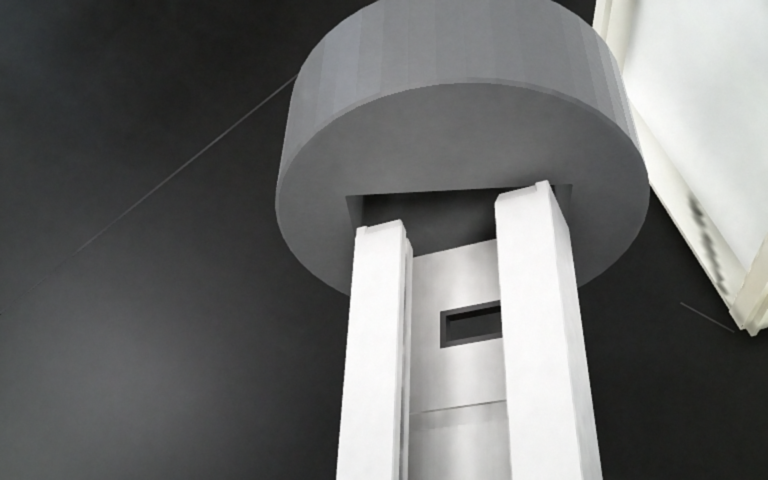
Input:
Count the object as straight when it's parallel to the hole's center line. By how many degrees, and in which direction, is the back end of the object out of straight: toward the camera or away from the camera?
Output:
1.7°, away from the camera
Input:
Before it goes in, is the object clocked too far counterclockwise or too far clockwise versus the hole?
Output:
counterclockwise
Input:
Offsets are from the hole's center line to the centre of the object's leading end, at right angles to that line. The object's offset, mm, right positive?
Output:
0.6 mm
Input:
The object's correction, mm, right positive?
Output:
-0.6 mm
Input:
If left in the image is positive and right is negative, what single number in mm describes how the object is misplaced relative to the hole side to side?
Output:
-0.6 mm
